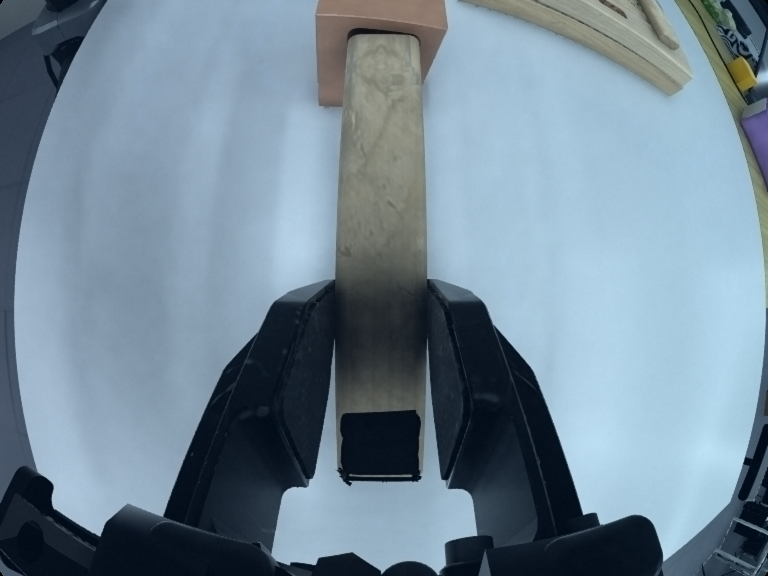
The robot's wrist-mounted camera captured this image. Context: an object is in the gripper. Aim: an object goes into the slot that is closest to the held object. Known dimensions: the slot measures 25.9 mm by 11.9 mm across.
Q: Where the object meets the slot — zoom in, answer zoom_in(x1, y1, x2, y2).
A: zoom_in(240, 0, 600, 360)
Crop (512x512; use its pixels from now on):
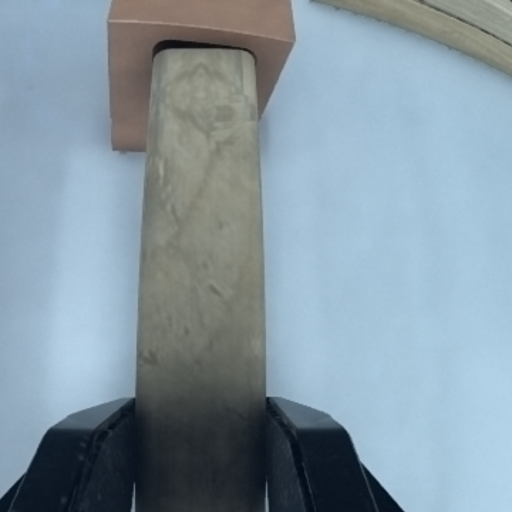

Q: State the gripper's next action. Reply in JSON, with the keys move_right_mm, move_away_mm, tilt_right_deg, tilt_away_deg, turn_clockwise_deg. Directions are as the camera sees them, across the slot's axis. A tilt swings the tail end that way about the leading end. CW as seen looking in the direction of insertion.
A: {"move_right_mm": 0.1, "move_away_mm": 0.2, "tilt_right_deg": -1, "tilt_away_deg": 0, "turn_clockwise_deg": 8}

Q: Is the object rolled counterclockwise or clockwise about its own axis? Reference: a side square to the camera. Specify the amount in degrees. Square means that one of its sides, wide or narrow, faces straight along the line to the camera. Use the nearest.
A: 0.1 deg counterclockwise

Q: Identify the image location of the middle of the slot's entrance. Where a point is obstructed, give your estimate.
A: [204, 59]

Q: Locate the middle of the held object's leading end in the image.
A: [204, 60]

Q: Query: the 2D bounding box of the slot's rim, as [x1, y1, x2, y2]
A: [151, 39, 256, 78]

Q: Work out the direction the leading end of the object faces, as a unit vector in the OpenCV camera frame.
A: [0.01, -1.00, 0.05]

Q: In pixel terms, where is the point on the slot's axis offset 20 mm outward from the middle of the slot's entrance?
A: [202, 117]

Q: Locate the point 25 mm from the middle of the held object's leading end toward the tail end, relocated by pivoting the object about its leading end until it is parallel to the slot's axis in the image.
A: [200, 135]
